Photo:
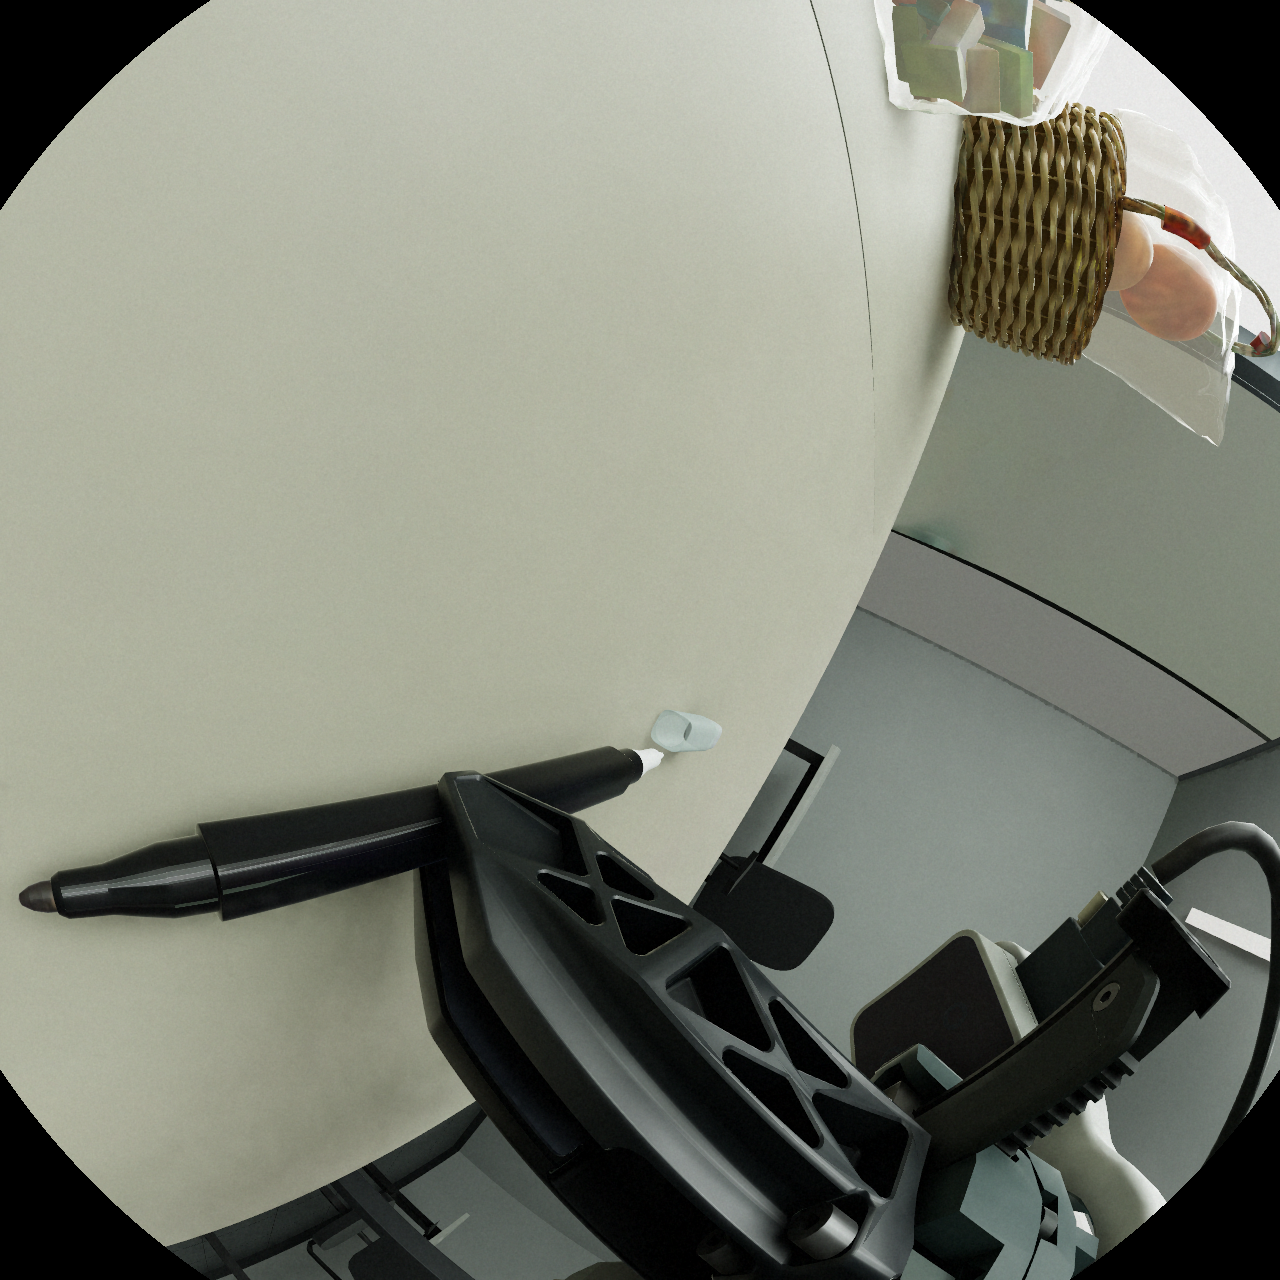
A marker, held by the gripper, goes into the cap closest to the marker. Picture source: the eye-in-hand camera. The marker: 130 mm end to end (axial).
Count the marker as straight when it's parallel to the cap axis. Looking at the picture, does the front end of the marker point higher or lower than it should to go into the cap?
higher

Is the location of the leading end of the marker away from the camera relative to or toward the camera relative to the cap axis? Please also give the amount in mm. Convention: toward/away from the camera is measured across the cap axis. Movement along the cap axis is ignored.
toward, 2 mm

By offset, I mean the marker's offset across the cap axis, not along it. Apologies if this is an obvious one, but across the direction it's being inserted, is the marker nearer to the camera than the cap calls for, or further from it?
nearer

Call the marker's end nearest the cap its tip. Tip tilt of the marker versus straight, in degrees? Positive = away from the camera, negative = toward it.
-5°

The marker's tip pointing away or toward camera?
toward
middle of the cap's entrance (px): (670, 730)
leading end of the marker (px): (662, 754)
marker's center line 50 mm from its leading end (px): (532, 795)
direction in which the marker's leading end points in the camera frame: [0.49, 0.04, 0.87]

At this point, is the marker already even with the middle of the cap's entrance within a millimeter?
no
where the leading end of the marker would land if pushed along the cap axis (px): (676, 754)
